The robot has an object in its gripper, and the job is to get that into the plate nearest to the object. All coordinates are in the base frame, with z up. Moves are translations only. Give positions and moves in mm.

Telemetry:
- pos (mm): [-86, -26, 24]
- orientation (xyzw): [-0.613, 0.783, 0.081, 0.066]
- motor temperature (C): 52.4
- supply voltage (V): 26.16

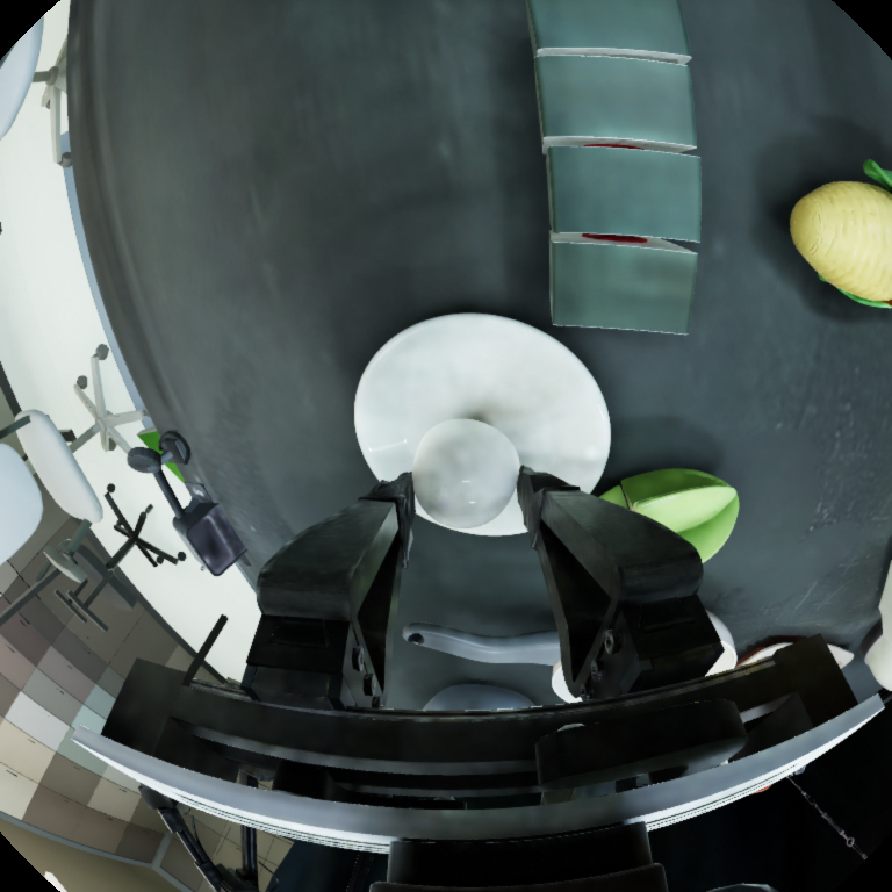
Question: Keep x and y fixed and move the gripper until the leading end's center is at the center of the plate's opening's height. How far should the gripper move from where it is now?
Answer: [0, 0, -8]
